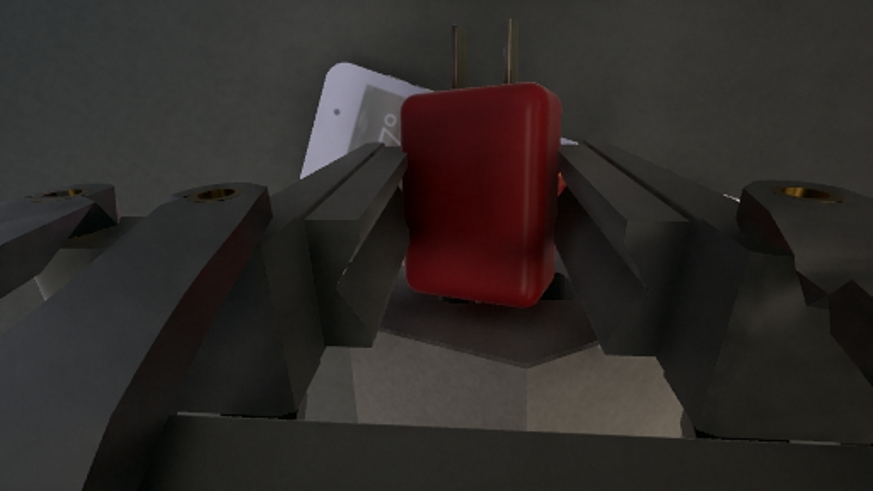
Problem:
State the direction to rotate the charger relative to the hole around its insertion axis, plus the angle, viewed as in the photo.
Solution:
counterclockwise, 24°

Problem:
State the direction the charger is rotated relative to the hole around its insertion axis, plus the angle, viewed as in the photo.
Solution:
clockwise, 24°

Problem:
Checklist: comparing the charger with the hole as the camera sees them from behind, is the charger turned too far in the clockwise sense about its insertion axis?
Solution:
Yes

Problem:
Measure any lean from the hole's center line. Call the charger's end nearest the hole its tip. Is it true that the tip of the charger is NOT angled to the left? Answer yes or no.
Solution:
no

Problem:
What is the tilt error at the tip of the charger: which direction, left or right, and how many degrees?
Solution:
Left, 2°

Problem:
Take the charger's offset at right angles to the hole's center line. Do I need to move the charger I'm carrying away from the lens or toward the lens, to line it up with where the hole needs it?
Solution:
I need to move it away from the lens.

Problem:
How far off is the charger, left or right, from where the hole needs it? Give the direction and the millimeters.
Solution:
6.9 mm left

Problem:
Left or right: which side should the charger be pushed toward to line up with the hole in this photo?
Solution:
right
